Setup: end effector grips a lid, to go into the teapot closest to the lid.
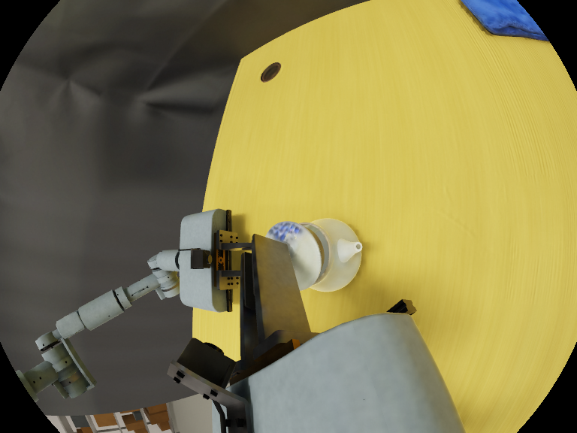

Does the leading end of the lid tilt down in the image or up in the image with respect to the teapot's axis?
up

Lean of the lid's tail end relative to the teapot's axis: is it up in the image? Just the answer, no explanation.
no

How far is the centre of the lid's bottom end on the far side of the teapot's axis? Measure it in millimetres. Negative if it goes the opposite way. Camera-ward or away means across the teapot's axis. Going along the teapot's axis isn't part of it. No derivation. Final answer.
-2.6

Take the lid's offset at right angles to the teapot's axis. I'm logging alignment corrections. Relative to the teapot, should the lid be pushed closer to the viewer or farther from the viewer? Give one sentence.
It should be pushed farther from the viewer.
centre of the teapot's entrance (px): [301, 254]
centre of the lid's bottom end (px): [299, 253]
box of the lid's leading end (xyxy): [277, 225, 324, 280]
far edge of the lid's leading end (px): [277, 252]
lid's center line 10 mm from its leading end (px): [293, 255]
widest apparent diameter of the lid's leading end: 56 px
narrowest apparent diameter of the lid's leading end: 45 px
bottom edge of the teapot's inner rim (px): [300, 284]
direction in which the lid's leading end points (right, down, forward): [0.60, -0.08, 0.80]
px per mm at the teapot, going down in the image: 1.0
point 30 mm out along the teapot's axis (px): [282, 253]
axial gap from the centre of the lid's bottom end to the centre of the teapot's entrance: 7.5 mm
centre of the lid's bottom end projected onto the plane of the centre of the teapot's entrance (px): [303, 253]
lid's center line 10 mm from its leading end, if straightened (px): [293, 252]
